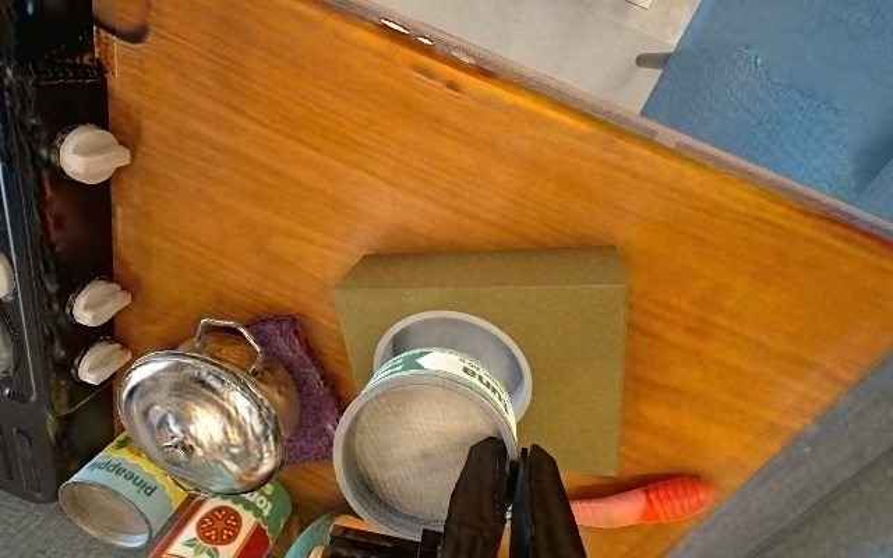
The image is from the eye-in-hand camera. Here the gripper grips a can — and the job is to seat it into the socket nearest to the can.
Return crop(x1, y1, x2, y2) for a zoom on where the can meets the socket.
crop(300, 228, 630, 558)
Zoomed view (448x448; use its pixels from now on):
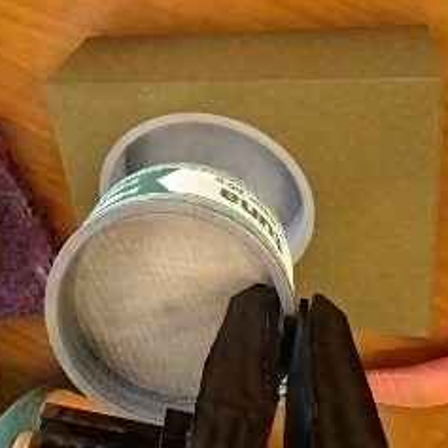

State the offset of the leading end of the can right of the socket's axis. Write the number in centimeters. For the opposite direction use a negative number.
-0.04

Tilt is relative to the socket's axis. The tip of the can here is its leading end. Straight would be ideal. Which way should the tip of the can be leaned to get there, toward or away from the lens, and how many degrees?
Toward the lens, 16.1°

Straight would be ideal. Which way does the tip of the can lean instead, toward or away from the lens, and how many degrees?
Away from the lens, 16.1°

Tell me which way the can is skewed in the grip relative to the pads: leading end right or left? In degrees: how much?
1.0 degrees right
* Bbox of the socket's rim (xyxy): [108, 121, 304, 283]
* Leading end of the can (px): (185, 261)
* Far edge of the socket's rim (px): (182, 277)
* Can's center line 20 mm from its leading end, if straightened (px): (169, 313)
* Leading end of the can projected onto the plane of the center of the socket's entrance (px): (202, 207)
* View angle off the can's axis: 29.4 degrees
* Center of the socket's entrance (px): (203, 208)
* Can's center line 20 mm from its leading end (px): (174, 297)
